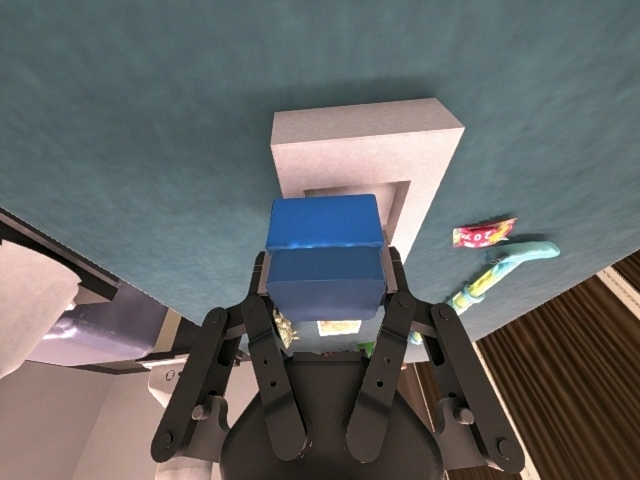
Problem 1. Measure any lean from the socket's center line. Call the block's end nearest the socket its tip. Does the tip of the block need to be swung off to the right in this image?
No.
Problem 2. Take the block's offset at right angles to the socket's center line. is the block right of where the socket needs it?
no
